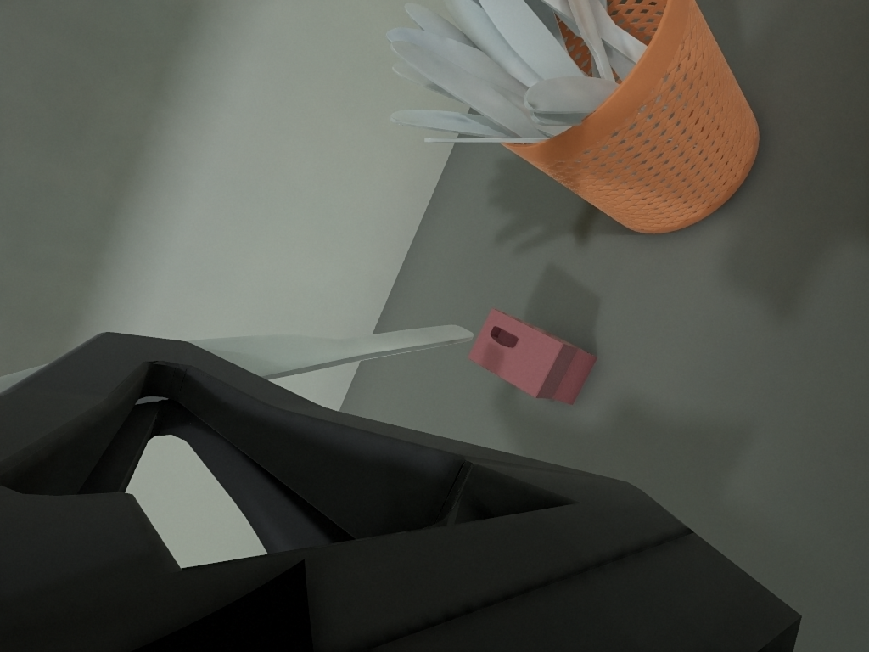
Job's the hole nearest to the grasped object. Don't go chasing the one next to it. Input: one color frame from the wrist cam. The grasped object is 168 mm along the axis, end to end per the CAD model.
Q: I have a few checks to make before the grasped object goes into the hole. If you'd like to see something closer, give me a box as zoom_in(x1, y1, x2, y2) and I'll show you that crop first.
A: zoom_in(390, 230, 560, 400)
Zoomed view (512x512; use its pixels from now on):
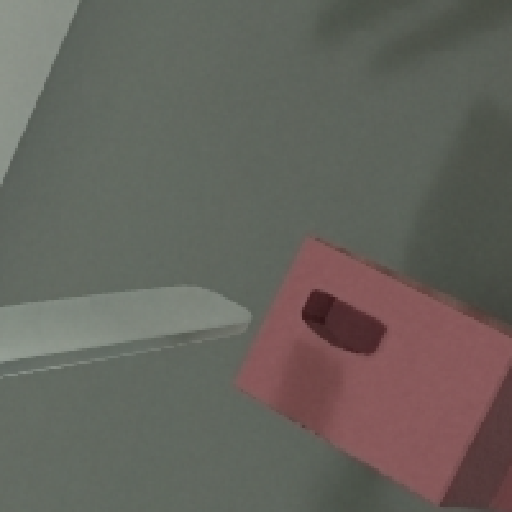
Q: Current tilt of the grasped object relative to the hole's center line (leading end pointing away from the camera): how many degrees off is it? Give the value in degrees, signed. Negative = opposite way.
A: 10.0
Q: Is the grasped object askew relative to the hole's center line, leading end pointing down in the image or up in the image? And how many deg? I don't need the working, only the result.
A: 8.1 deg up
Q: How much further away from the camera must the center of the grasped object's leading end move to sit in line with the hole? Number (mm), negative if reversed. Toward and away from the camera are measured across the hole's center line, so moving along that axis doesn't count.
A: 6.6
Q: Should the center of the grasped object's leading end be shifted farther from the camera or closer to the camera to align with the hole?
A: farther
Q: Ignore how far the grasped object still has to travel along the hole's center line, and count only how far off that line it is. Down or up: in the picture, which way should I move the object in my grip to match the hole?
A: up
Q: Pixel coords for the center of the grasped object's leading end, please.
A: (225, 306)
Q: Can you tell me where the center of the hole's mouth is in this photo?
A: (341, 325)
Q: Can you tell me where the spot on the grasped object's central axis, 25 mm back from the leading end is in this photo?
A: (157, 316)
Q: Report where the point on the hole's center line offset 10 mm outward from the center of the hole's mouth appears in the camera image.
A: (317, 318)
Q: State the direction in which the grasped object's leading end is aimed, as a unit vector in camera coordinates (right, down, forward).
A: [0.40, -0.04, 0.91]
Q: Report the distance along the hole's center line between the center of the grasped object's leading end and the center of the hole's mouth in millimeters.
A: 54.8 mm
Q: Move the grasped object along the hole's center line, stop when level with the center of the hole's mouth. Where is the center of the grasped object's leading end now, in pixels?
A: (370, 347)
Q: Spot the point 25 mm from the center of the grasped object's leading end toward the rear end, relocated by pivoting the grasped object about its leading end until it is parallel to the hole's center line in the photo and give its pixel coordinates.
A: (135, 281)
